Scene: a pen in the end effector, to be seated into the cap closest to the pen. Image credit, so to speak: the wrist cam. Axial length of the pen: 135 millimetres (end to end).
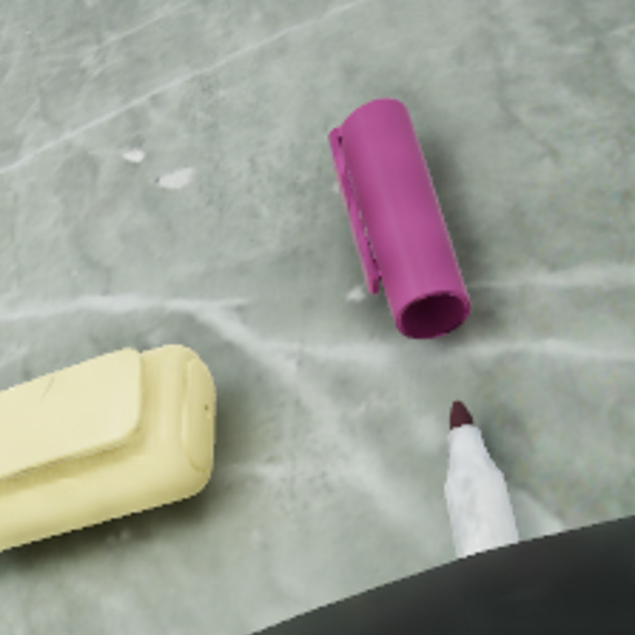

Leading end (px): (456,401)
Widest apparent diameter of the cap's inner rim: 67 px
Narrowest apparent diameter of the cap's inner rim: 39 px
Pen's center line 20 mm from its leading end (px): (482,524)

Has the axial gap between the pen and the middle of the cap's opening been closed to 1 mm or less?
No
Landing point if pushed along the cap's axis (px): (434,329)
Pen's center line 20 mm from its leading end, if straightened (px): (495,524)

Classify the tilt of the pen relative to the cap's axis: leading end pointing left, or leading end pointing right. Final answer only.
Right

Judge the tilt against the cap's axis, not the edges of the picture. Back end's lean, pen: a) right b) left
b

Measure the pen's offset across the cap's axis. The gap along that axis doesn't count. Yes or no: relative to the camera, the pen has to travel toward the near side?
Yes

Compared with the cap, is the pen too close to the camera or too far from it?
Too far

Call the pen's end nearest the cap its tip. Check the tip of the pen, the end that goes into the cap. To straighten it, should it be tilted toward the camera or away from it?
Toward the camera
